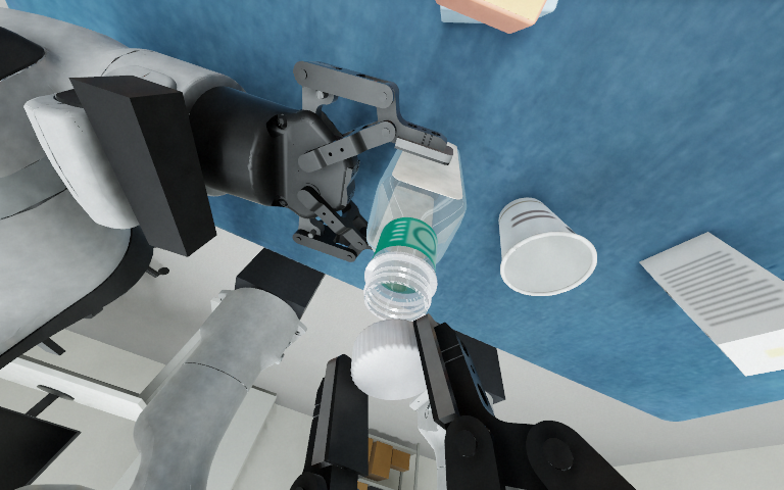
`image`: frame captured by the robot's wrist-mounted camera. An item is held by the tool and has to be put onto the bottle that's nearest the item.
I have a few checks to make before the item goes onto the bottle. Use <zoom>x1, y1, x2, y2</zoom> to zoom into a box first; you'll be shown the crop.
<zoom>310, 270, 460, 420</zoom>
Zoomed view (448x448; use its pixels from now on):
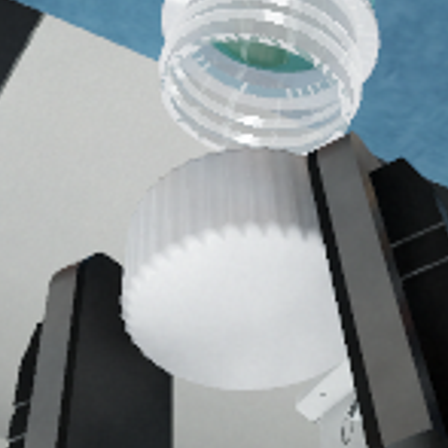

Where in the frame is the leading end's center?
(248, 233)

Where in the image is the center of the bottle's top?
(254, 103)

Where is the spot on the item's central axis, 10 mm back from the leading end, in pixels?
(252, 292)

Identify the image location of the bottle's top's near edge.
(266, 36)

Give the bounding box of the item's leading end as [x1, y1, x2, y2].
[128, 145, 367, 308]

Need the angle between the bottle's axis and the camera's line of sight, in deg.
52°

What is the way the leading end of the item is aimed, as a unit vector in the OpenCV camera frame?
[-0.04, -0.47, 0.88]

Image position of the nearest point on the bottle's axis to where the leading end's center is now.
(239, 175)

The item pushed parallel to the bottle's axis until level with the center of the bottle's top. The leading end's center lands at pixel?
(261, 161)

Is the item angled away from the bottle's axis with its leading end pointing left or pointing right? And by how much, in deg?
left, 11°

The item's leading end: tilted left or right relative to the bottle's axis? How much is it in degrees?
left, 11°

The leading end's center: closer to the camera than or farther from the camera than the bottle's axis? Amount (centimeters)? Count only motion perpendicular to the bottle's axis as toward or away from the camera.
farther, 1.5 cm

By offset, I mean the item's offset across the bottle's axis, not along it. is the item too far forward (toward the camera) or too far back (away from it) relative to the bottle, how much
too far back, 15 mm

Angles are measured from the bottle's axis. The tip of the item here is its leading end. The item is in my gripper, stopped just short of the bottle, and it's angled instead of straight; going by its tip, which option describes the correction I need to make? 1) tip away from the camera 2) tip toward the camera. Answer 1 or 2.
2
